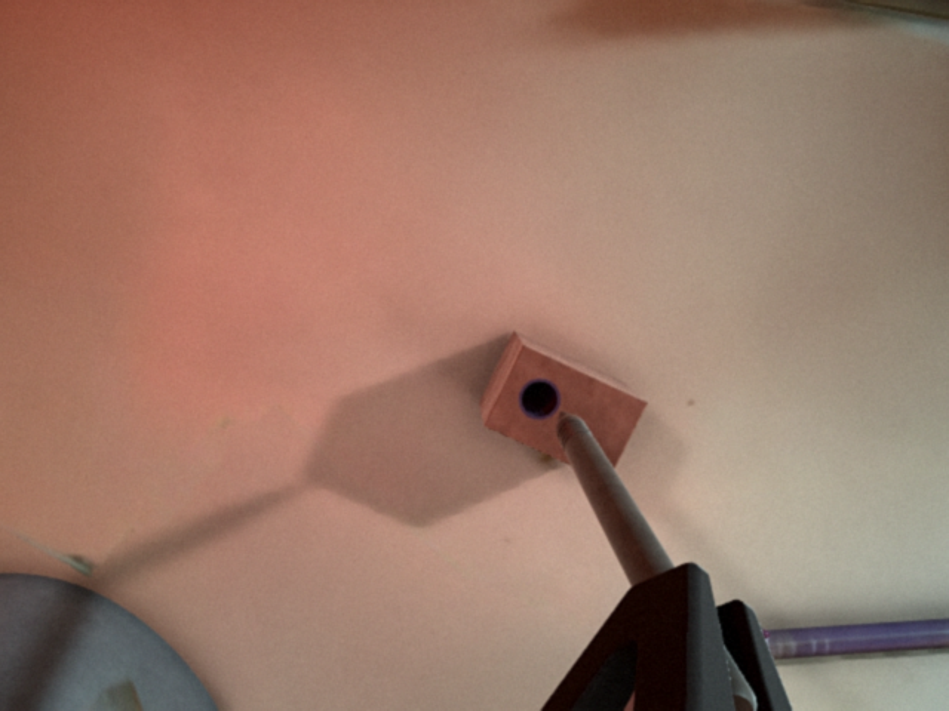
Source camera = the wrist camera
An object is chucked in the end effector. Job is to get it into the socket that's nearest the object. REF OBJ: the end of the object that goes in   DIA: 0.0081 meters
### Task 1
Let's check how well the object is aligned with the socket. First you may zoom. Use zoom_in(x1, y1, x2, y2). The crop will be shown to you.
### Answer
zoom_in(470, 310, 620, 460)
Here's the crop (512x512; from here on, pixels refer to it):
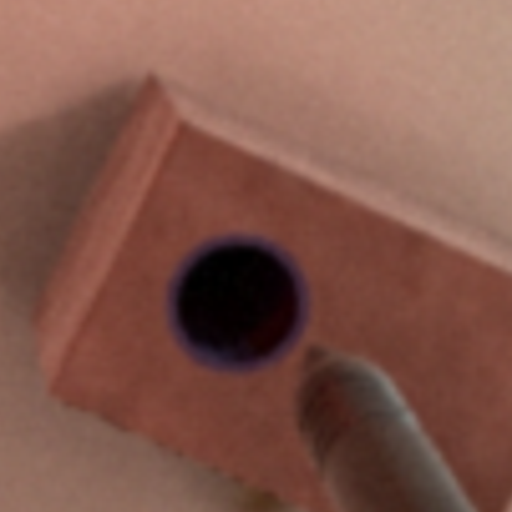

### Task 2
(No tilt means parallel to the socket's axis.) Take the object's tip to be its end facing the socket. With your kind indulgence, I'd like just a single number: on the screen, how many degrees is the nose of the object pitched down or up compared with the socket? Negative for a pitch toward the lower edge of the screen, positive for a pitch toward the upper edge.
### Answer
+4°

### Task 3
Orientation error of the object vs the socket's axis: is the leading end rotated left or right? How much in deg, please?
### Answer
1° left

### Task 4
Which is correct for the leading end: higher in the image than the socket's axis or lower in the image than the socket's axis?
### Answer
Lower

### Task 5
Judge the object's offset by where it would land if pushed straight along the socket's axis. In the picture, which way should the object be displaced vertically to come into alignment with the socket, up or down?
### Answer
Up
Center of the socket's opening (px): (237, 303)
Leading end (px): (310, 347)
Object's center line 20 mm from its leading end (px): (352, 422)
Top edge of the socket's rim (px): (238, 243)
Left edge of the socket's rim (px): (176, 304)
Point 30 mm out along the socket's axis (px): (283, 383)
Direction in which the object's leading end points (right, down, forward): [-0.06, -0.22, 0.97]
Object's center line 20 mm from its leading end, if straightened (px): (346, 404)
